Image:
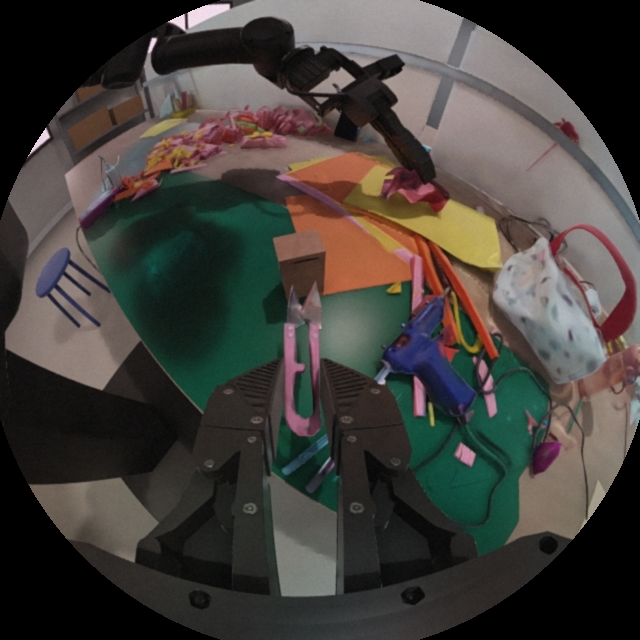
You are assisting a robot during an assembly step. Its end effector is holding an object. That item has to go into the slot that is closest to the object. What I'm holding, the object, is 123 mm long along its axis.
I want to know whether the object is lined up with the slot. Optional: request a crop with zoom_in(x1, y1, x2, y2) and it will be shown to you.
zoom_in(210, 240, 390, 420)
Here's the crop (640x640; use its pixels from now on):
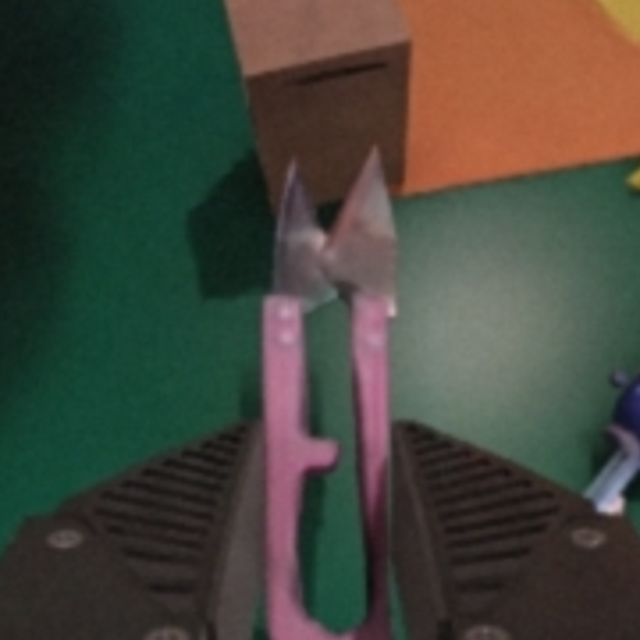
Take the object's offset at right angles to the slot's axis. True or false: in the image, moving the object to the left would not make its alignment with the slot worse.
False
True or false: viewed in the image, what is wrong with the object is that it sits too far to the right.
False
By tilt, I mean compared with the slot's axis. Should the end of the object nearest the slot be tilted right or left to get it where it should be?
left
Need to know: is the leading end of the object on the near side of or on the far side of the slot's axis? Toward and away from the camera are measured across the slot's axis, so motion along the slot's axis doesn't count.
near side
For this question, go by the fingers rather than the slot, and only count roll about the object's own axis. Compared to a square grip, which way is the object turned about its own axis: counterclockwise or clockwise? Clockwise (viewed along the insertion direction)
counterclockwise
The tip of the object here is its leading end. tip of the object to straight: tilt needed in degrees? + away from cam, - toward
-9°
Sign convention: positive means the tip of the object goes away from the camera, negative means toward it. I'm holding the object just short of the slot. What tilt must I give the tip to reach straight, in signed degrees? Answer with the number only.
-9
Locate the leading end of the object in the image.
[335, 148]
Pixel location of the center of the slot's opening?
[334, 73]
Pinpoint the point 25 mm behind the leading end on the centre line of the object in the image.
[335, 233]
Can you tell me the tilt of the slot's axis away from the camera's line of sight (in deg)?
51°
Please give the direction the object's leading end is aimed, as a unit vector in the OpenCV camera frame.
[-0.04, -0.85, 0.52]
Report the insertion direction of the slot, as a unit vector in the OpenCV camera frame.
[-0.28, -0.87, 0.40]
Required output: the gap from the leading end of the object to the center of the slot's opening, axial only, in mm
24.4 mm
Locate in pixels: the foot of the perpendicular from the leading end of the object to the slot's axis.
[358, 148]
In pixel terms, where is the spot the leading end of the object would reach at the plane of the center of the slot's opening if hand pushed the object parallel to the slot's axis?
[311, 73]
